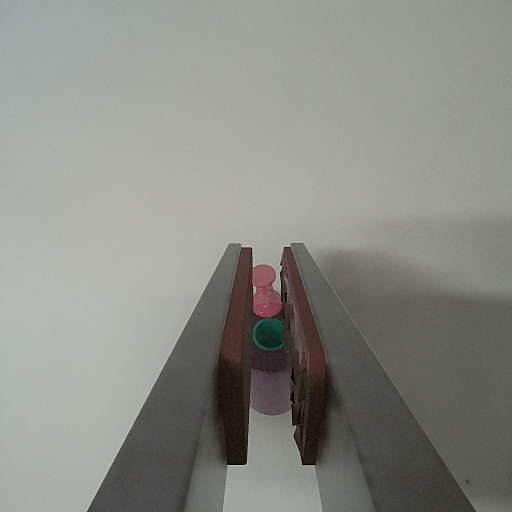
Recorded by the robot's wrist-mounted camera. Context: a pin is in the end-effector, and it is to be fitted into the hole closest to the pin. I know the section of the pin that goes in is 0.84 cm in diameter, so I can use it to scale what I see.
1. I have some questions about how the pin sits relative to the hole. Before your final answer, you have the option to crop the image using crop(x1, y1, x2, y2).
crop(230, 250, 340, 360)
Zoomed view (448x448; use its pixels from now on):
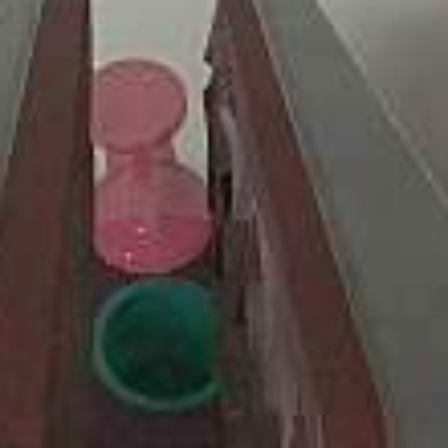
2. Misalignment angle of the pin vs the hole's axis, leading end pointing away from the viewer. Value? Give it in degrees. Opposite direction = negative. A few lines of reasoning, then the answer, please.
Leading end at (164,302)
20 mm back along its center line: (136,133)
If it were straight, that would be at (161,128)
The difference has a component of 4.8 px toward the viewer
At about 11.59 px/mm, that's 4.8 / 11.59 = 0.4 mm
Its back end leans asin(0.4 / 20) = 1° that way, so its leading end points away from the viewer
So: +1
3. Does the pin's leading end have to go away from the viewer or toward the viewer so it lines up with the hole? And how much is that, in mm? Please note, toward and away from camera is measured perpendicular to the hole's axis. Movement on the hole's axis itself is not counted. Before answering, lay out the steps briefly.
Leading end at (164,302), hole at (164,340)
Gap along the axis ≈ 1.2 mm
Pushed straight in, it lands at (165,311)
Its miss has a component of 29.0 px away from the viewer
Scale that way ≈ 11.43 px/mm
Offset = 29.0 / 11.43 = 2.5 mm
So: toward, 2.5 mm
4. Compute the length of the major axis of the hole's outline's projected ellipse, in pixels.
126 px
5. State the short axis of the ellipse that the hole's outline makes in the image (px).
111 px
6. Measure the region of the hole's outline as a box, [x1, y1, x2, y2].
[101, 286, 227, 398]
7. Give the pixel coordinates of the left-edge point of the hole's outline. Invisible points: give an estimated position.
(101,340)
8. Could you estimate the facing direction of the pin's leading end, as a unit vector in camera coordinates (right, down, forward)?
[0.13, 0.72, 0.69]
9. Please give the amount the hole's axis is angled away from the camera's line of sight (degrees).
31°
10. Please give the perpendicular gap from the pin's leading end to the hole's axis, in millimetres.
2.5 mm
